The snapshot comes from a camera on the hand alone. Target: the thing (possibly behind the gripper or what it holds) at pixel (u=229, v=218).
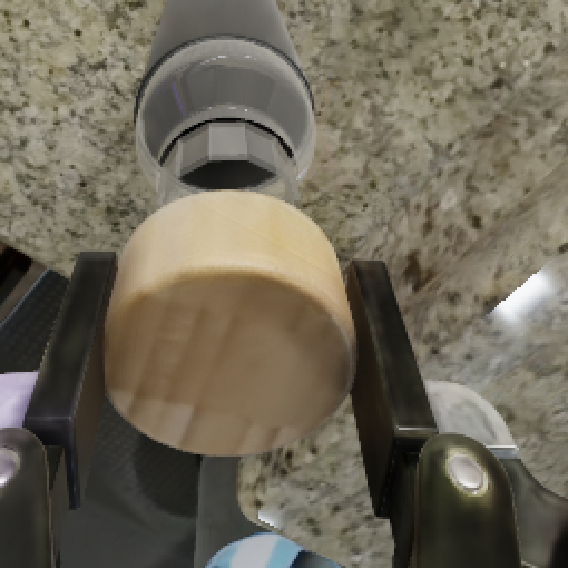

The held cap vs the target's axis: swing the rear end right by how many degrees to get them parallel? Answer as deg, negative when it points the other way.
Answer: 1.4

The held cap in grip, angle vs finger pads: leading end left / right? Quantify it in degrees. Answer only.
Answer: 0.1° right

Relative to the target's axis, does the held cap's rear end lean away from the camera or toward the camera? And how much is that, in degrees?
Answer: 0.8° away

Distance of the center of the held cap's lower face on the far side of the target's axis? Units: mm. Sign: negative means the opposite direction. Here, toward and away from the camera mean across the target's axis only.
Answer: -10

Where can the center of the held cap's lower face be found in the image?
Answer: [228, 282]

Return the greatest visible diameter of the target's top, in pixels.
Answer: 146

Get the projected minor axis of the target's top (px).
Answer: 122

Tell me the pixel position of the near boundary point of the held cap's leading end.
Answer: [224, 187]

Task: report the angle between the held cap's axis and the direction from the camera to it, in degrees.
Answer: 42.1

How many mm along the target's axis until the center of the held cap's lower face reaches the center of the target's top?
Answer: 38 mm

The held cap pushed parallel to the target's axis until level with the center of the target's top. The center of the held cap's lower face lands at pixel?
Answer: [225, 187]

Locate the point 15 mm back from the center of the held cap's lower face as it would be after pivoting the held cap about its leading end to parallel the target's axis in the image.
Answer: [230, 335]
